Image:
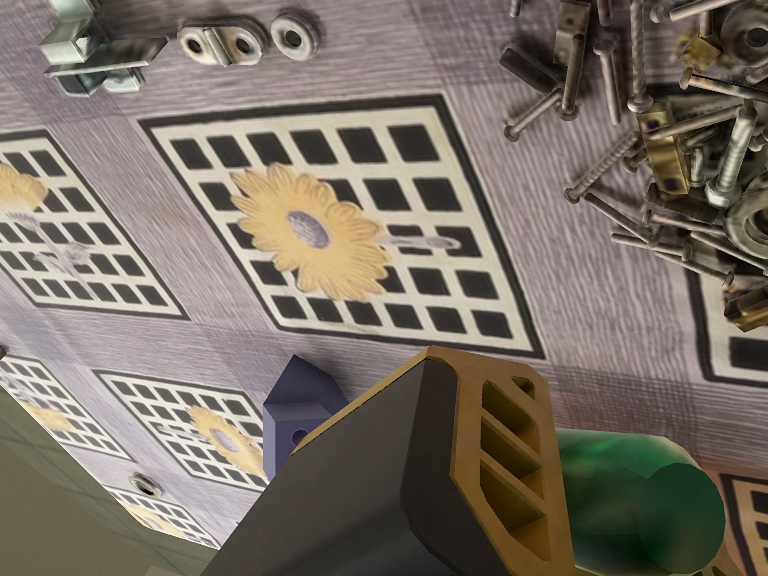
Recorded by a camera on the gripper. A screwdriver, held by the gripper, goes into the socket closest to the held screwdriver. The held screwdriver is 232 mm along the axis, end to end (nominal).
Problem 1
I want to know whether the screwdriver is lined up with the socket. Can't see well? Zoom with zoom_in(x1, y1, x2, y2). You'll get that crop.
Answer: zoom_in(250, 380, 350, 480)
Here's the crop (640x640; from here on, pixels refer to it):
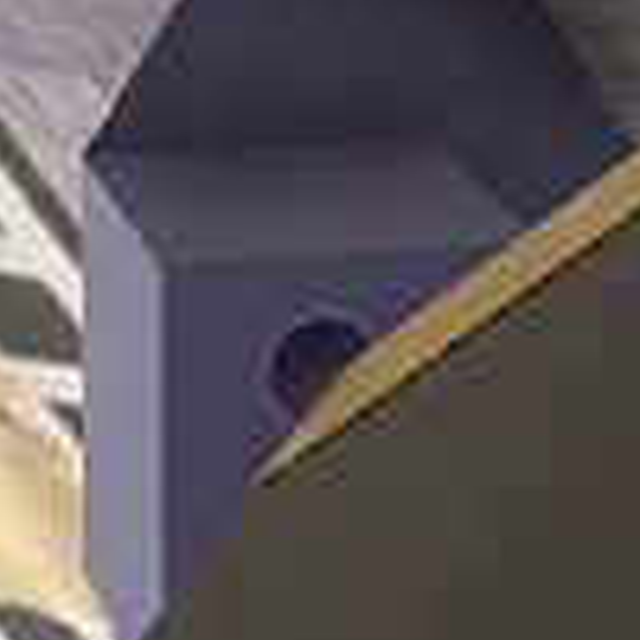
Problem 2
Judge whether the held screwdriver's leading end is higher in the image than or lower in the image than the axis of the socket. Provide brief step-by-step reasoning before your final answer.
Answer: Leading end at (358, 378), socket at (324, 372)
Gap along the axis ≈ 16.7 mm
Pushed straight in, it lands at (308, 315)
Its miss has a component of 57.7 px toward the top of the picture
Scale that way ≈ 14.89 px/mm
Offset = 57.7 / 14.89 = 3.9 mm
So: Higher
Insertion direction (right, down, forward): [-0.29, -0.07, 0.96]
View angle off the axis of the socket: 18°
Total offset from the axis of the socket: 4.0 mm
